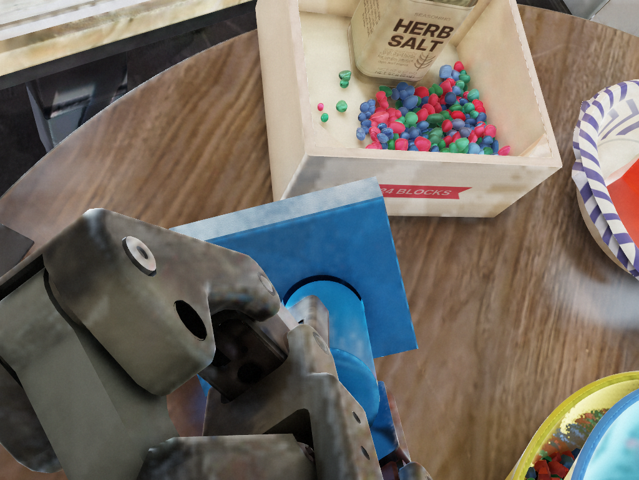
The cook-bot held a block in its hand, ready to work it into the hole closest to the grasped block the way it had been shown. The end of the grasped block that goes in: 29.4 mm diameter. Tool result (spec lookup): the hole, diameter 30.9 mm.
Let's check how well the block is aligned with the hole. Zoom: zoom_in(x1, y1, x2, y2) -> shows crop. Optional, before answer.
zoom_in(260, 230, 410, 380)
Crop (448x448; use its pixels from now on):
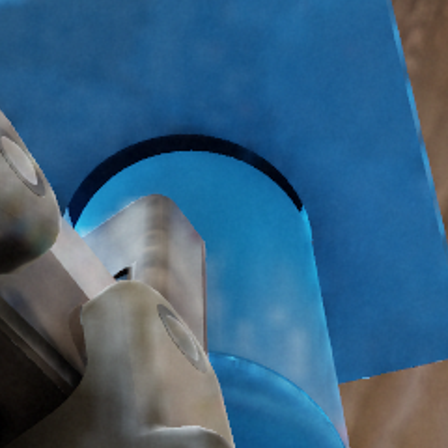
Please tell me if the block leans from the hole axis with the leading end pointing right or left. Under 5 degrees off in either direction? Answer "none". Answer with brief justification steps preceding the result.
Leading end at (190, 267)
10 mm back along its center line: (190, 298)
If it were straight, that would be at (191, 308)
The difference has a component of 0.9 px left
At about 8.77 px/mm, that's 0.9 / 8.77 = 0.1 mm
Its rear end leans asin(0.1 / 10) = 1° that way, so its leading end points right
Answer: none
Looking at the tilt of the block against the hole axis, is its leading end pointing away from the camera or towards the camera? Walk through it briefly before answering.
Leading end at (190, 267)
10 mm back along its center line: (190, 298)
If it were straight, that would be at (191, 308)
The difference has a component of 9.5 px towards the camera
At about 7.79 px/mm, that's 9.5 / 7.79 = 1.2 mm
Its rear end leans asin(1.2 / 10) = 7° that way, so its leading end points away from the camera
Answer: away
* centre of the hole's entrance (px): (185, 250)
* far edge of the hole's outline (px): (187, 362)
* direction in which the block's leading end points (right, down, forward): [0.01, -0.22, 0.97]
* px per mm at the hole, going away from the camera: 7.4
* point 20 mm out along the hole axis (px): (186, 332)
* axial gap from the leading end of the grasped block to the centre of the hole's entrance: 4.6 mm
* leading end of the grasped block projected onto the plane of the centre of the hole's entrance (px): (190, 250)
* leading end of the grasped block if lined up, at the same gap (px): (185, 268)
